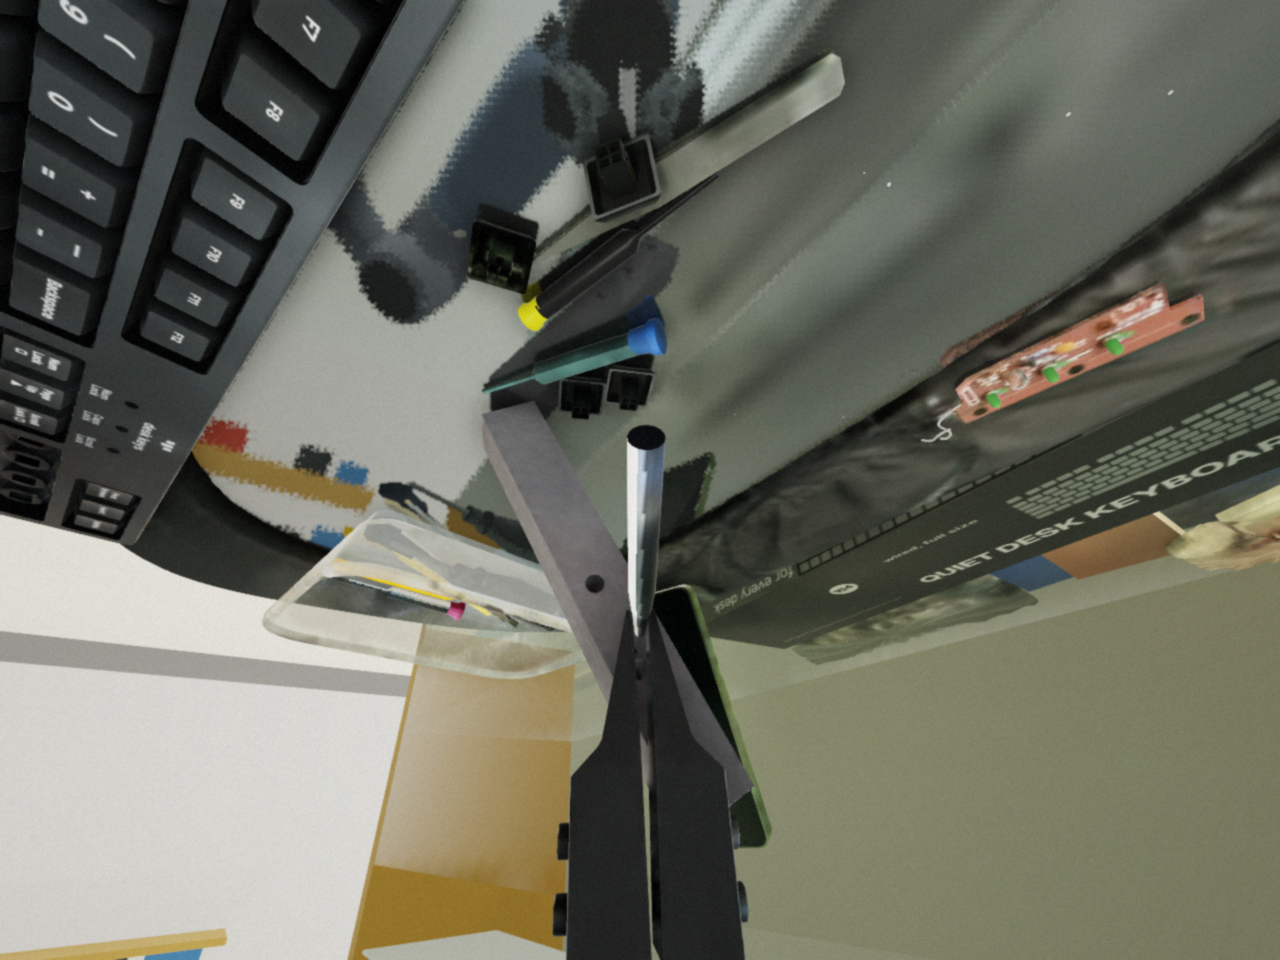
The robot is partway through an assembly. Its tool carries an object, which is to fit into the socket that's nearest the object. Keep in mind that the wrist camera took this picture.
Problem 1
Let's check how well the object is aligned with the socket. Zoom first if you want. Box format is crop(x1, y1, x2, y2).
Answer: crop(560, 540, 740, 720)
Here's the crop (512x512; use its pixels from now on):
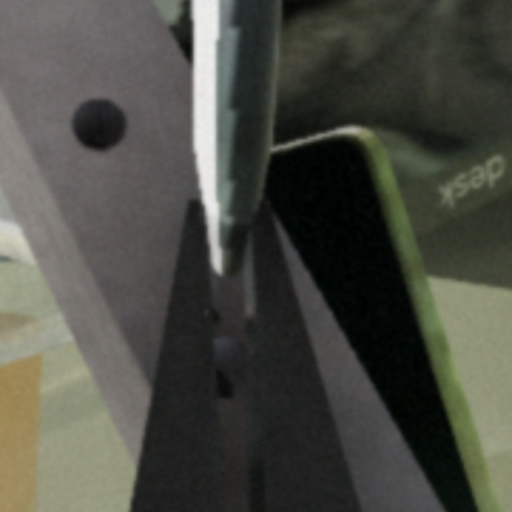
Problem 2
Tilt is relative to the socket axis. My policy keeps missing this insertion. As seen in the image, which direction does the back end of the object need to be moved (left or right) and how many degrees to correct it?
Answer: Right, 11 degrees
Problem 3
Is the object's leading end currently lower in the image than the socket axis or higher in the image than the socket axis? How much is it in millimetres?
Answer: Higher, 2.5 mm
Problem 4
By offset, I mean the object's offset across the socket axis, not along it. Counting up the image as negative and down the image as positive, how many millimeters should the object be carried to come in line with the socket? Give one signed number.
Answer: +2.5 mm
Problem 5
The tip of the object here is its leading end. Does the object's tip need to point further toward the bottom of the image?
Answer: No
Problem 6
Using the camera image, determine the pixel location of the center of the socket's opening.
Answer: (228, 367)
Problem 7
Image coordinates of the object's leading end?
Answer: (229, 260)
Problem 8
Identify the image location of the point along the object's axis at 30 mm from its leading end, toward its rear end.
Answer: (235, 59)
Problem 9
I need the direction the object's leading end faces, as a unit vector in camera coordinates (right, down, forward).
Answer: [-0.01, 0.70, 0.71]
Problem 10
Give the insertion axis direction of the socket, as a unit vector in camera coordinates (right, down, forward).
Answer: [-0.20, 0.56, 0.80]
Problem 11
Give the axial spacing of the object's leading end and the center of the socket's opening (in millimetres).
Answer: 25.1 mm
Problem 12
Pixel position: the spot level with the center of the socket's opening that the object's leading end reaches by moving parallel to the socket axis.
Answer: (178, 339)
